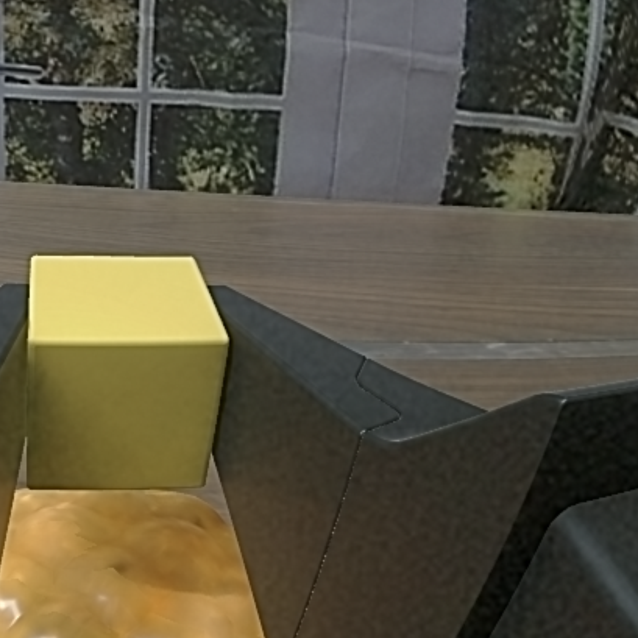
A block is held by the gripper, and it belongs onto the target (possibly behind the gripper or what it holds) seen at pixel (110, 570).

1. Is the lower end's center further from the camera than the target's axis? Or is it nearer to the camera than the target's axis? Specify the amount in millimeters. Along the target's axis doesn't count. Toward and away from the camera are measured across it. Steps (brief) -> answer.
Lower end at (110, 437), target at (110, 570)
Gap along the axis ≈ 22.2 mm
Pushed straight on, it lands at (103, 541)
Its miss has a component of 28.8 px further from the camera
Scale that way ≈ 4.28 px/mm
Offset = 28.8 / 4.28 = 6.7 mm
Answer: 6.7 mm further

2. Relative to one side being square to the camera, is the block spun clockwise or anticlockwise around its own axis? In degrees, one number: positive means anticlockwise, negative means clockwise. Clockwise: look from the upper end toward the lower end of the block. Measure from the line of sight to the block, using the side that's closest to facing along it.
7

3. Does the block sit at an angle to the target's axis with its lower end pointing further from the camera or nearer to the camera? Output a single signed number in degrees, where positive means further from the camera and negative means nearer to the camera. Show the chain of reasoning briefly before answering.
Lower end at (110, 437)
20 mm back along its center line: (119, 322)
If it were straight, that would be at (117, 321)
The difference has a component of 1.6 px nearer to the camera
At about 3.43 px/mm, that's 1.6 / 3.43 = 0.5 mm
Its upper end leans asin(0.5 / 20) = 1° that way, so its lower end points further from the camera
Answer: 1

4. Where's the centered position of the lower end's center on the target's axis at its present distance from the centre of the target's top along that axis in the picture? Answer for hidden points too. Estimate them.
(119, 466)

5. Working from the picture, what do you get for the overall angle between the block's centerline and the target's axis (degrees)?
2
